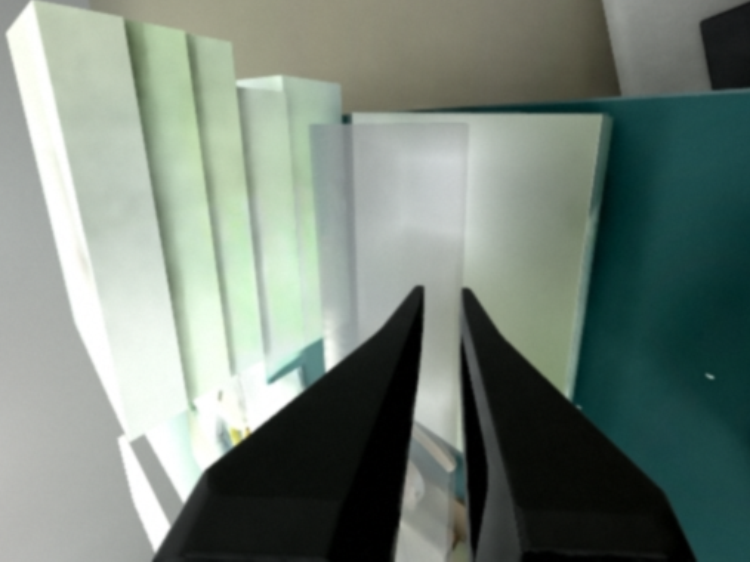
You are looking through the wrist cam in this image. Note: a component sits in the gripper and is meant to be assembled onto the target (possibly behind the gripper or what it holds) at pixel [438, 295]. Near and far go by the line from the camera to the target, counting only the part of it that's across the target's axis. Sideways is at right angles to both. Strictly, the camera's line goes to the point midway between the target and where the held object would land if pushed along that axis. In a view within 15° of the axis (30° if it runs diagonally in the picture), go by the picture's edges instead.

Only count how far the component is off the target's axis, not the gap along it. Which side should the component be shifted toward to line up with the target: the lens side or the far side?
the lens side

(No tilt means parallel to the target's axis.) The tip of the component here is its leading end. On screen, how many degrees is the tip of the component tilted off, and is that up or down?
13°, down

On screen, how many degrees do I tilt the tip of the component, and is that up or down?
13°, up

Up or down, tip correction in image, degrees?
Up 13°

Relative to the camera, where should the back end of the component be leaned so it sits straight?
Toward the camera

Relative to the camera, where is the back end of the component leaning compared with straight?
Away from the camera
